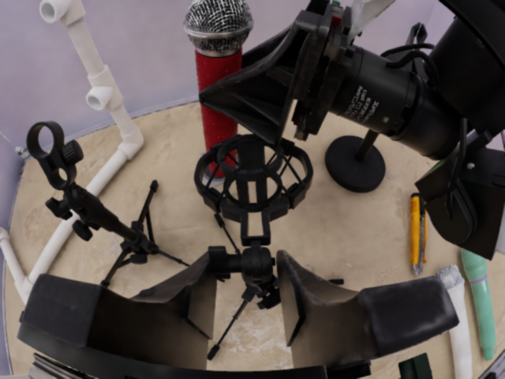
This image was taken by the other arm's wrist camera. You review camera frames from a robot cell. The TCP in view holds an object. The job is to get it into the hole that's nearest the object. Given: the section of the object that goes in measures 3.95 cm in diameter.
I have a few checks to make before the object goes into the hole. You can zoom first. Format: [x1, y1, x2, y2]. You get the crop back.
[170, 100, 270, 200]
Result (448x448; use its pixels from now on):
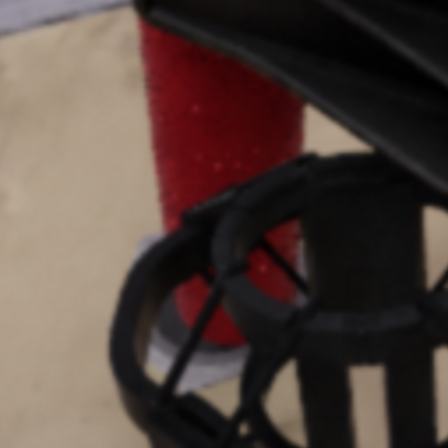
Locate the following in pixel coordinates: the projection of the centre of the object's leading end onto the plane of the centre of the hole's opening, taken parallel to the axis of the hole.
(236, 300)
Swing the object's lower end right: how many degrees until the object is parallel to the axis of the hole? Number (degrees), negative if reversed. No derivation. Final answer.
6
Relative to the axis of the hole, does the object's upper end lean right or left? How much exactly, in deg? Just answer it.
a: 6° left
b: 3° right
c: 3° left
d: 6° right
d
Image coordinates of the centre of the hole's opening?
(215, 293)
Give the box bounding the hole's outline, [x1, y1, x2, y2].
[147, 237, 284, 353]
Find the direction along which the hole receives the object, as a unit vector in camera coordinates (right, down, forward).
[0.02, 0.46, 0.89]
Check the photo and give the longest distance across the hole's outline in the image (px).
138 px
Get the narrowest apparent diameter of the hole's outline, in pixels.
114 px
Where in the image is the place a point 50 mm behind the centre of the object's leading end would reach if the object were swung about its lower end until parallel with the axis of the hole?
(211, 194)
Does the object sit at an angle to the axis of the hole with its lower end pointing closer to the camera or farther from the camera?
Farther
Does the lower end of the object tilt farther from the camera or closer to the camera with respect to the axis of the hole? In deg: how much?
Farther, 3°
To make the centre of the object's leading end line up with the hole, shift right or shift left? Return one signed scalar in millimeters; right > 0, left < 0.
-6.1
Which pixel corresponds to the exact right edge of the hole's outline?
(282, 276)
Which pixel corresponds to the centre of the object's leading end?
(235, 294)
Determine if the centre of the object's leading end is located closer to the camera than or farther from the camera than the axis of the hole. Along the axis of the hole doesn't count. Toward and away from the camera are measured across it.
Closer
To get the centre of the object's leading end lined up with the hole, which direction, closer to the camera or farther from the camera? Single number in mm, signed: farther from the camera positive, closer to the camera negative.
4.6
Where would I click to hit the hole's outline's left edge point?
(148, 311)
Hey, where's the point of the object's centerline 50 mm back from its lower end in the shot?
(230, 197)
